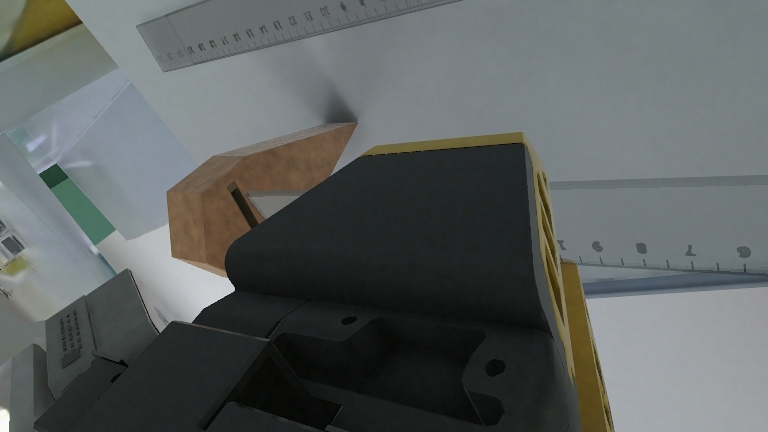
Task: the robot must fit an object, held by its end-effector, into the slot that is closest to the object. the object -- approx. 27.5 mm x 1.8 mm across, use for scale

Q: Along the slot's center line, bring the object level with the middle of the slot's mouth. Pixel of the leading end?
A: [238, 217]

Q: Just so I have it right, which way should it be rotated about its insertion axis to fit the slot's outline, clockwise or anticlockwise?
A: Clockwise

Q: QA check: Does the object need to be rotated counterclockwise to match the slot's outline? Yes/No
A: No

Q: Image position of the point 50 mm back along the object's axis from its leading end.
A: [375, 222]

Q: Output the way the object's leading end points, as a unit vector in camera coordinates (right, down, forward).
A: [-0.79, -0.01, 0.61]

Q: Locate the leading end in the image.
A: [267, 220]

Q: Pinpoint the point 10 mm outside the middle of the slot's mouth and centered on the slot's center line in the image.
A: [268, 222]

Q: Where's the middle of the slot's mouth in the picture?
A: [251, 221]

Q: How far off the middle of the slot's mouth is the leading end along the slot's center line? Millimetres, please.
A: 16.4 mm

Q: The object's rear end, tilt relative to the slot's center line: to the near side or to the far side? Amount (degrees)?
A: 0°

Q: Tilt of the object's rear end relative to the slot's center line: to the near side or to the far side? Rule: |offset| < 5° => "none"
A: none

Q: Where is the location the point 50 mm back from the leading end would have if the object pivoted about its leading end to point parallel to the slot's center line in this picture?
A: [374, 232]

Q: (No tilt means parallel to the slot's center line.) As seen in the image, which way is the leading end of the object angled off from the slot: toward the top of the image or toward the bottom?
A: bottom

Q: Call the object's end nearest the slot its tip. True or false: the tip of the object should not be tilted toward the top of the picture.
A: False

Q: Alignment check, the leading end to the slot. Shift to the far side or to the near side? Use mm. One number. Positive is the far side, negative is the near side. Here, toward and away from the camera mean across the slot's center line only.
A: 6.4

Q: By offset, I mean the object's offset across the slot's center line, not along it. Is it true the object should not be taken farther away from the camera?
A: No

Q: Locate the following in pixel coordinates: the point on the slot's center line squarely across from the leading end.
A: [280, 224]
